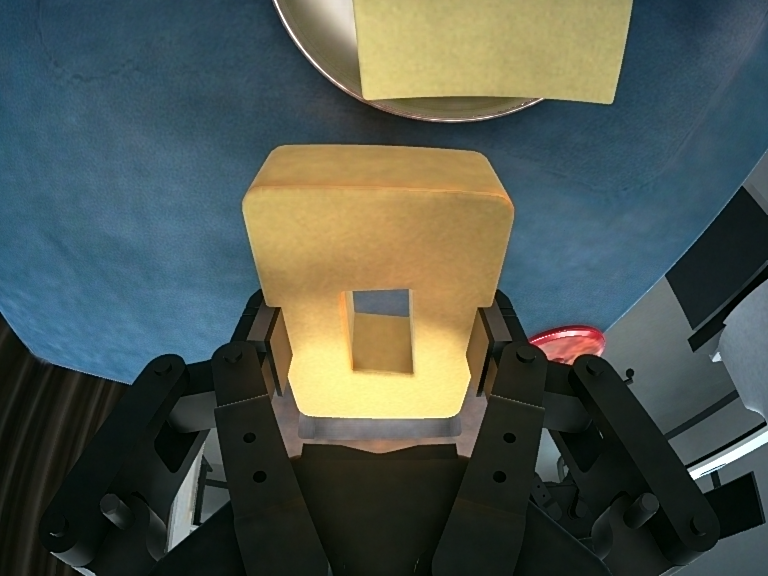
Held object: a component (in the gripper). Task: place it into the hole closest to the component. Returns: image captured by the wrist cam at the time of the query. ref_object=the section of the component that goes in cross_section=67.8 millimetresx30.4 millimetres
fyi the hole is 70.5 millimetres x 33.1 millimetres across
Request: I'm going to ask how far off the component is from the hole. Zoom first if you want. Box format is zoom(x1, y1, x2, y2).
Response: zoom(200, 90, 620, 510)
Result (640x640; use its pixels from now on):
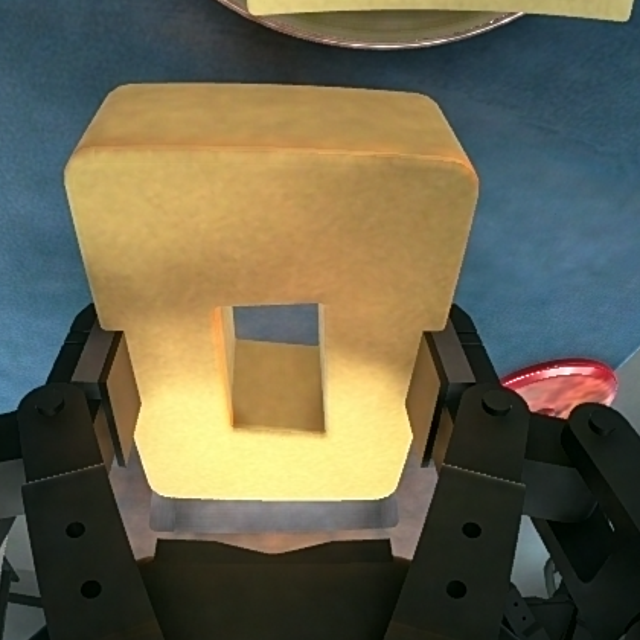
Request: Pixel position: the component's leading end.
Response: [271, 457]
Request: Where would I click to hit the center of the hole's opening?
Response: [272, 478]
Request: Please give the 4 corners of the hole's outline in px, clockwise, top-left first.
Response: [158, 430], [388, 424], [399, 527], [148, 531]
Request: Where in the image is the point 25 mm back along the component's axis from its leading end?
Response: [273, 403]
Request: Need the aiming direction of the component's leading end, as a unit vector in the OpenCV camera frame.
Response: [-0.04, 0.74, 0.67]
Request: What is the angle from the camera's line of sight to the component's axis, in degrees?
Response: 33 degrees
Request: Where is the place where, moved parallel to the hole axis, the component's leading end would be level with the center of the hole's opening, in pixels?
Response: [271, 463]
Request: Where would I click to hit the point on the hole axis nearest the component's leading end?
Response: [271, 472]
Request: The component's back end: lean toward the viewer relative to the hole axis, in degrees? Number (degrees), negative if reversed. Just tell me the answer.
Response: -7
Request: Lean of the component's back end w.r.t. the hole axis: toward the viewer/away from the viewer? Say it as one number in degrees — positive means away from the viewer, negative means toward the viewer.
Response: 7
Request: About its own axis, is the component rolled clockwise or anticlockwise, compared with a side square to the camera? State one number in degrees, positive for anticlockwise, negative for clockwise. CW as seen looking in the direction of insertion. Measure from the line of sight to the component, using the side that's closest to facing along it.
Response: 2
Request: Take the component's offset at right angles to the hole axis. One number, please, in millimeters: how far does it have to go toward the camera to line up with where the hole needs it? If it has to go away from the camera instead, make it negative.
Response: +5 mm
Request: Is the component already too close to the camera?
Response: No
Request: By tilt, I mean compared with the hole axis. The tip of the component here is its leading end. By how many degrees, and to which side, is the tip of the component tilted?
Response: 5° to the left
